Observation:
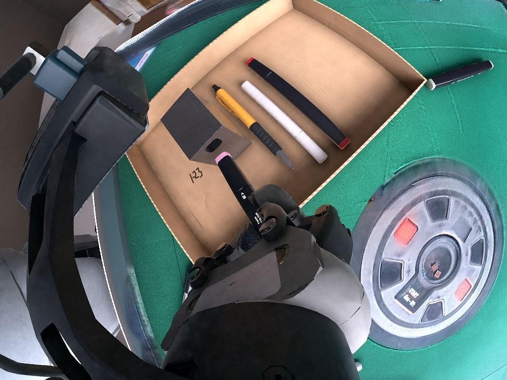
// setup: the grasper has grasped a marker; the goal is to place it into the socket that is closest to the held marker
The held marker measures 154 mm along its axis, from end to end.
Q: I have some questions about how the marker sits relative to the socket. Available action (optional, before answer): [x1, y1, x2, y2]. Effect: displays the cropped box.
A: [160, 120, 260, 220]
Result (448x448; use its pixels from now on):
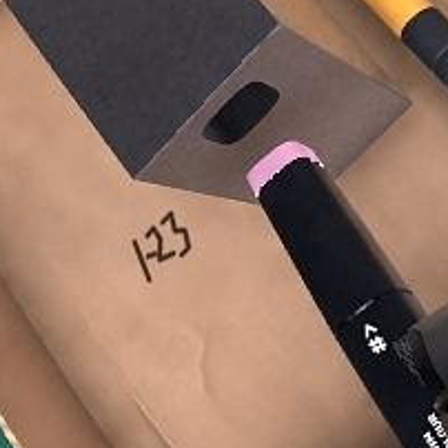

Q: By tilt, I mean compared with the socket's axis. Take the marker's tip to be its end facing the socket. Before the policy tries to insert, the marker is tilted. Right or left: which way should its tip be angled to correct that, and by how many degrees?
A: Left, 7 degrees
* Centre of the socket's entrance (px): (241, 114)
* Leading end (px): (278, 161)
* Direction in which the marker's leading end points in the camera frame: [-0.52, -0.81, 0.27]
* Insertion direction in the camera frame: [-0.63, -0.75, 0.20]
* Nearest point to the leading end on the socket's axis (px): (275, 154)
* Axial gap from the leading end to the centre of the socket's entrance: 11.4 mm
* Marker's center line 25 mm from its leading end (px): (342, 263)

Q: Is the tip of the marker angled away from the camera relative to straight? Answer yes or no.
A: yes

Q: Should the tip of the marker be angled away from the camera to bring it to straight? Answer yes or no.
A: no
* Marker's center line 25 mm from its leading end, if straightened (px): (356, 256)

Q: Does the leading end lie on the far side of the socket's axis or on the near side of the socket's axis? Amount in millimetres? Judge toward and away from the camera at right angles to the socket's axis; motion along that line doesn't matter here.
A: 3.5 mm to the far side

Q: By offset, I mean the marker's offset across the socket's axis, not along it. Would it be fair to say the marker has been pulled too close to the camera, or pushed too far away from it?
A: pushed
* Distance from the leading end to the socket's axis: 3.5 mm
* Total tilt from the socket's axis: 8 deg
